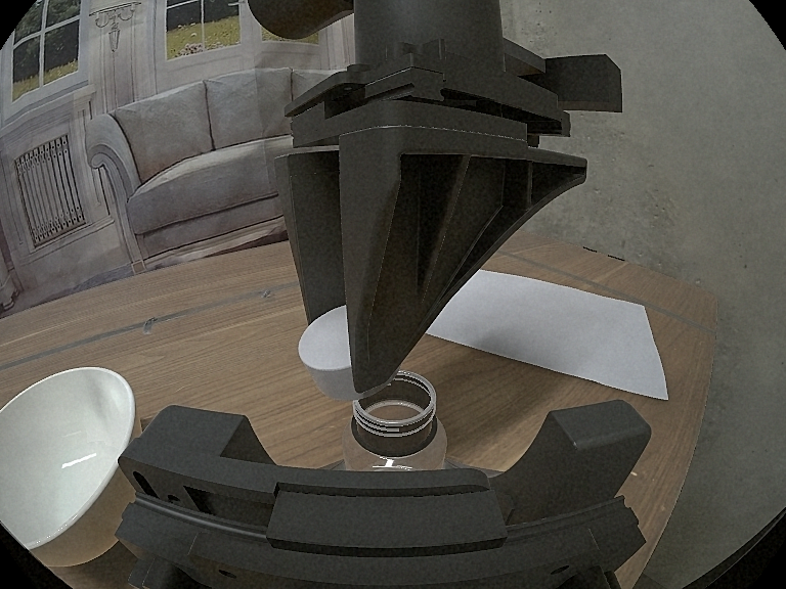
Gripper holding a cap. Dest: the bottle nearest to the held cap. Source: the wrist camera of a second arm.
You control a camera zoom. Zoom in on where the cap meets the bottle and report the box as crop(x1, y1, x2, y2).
crop(240, 220, 510, 490)
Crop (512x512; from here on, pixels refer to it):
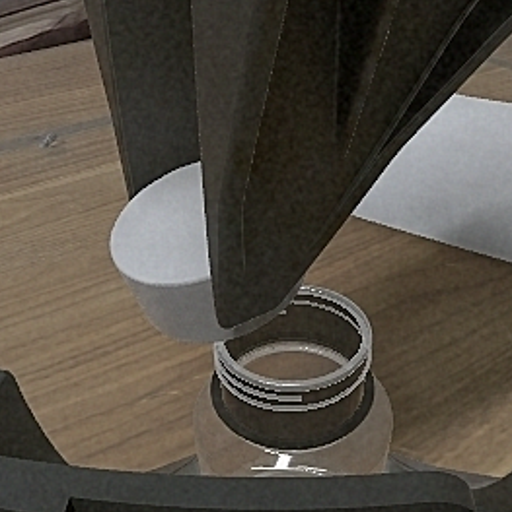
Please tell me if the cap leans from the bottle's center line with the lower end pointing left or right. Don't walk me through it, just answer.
right
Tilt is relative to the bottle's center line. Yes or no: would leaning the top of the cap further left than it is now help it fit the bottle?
no
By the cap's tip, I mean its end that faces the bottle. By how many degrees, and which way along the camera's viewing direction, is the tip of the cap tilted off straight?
9° away from the camera
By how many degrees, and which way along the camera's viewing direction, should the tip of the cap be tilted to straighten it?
9° toward the camera
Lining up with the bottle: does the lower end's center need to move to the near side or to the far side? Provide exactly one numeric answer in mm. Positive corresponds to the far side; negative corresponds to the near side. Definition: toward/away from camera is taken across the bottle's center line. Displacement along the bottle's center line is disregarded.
-9.0
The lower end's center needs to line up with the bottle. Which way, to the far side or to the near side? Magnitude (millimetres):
near side, 9.0 mm
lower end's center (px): (223, 279)
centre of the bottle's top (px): (292, 329)
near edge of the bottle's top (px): (299, 387)
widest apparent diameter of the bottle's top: 159 px
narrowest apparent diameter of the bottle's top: 104 px
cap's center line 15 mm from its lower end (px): (199, 228)
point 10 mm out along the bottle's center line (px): (292, 291)
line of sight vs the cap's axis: 48°
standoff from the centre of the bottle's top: 7.1 mm
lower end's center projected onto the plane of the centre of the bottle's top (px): (225, 305)
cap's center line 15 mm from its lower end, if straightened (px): (218, 219)
